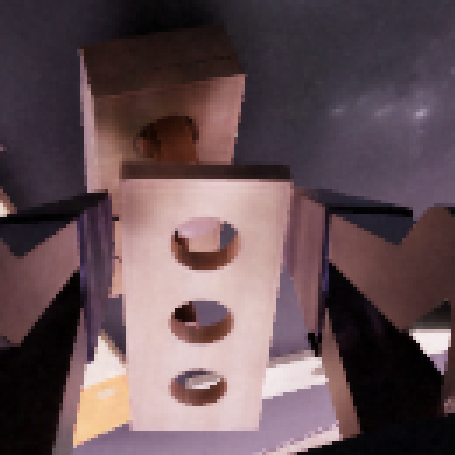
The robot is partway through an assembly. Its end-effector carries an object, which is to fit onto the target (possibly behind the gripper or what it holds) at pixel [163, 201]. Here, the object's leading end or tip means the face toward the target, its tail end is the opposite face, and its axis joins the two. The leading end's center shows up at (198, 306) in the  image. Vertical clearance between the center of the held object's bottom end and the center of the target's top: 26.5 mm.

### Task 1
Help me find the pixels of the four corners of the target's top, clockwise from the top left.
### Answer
(90, 97), (248, 73), (215, 275), (102, 299)
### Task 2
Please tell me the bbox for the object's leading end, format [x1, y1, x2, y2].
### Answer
[121, 161, 289, 413]
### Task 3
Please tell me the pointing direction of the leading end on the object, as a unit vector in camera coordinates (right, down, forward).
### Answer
[-0.08, -0.70, 0.71]
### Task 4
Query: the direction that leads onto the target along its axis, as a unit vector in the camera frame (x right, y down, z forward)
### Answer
[-0.31, -0.83, 0.46]
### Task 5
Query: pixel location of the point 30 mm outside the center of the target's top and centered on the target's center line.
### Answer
(203, 320)
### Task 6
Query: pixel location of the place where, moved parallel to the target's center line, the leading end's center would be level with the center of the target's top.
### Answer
(164, 202)
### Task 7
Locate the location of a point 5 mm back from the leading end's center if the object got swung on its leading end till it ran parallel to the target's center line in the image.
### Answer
(206, 327)
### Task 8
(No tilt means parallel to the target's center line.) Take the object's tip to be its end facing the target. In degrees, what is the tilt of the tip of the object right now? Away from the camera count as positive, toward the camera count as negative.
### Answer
+18°
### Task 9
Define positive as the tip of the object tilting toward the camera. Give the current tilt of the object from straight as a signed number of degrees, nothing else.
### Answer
-18
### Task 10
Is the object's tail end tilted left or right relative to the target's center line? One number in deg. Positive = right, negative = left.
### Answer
-11
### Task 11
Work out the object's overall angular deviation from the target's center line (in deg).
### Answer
21 deg
